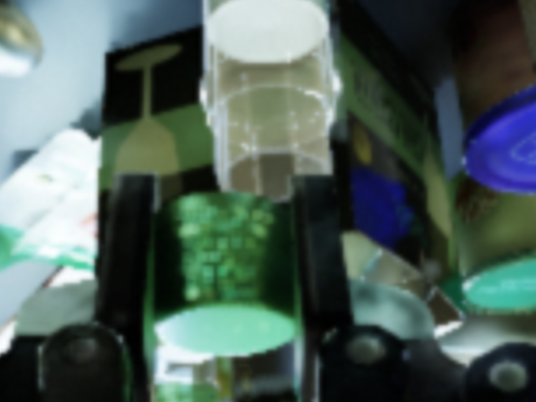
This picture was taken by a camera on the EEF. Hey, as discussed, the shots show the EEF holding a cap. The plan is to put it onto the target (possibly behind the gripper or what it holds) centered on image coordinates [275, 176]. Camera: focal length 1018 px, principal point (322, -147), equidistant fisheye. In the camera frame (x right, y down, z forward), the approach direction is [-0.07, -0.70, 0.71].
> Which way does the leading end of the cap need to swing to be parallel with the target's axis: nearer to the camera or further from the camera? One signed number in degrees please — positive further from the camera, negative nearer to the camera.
-4.0
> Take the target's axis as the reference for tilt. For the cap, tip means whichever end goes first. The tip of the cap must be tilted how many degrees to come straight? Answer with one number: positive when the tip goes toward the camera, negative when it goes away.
+4.0°
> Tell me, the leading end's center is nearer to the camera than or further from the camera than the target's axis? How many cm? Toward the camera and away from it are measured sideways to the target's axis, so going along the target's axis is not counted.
further, 0.36 cm
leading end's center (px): (221, 227)
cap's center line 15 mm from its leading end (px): (224, 305)
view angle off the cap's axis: 61.3°
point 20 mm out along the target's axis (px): (281, 283)
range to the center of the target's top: 17.7 cm
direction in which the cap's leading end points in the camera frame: [-0.08, -0.65, 0.76]
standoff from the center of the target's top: 0.77 cm
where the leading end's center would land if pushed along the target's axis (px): (220, 187)
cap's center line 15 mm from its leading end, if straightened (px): (223, 308)
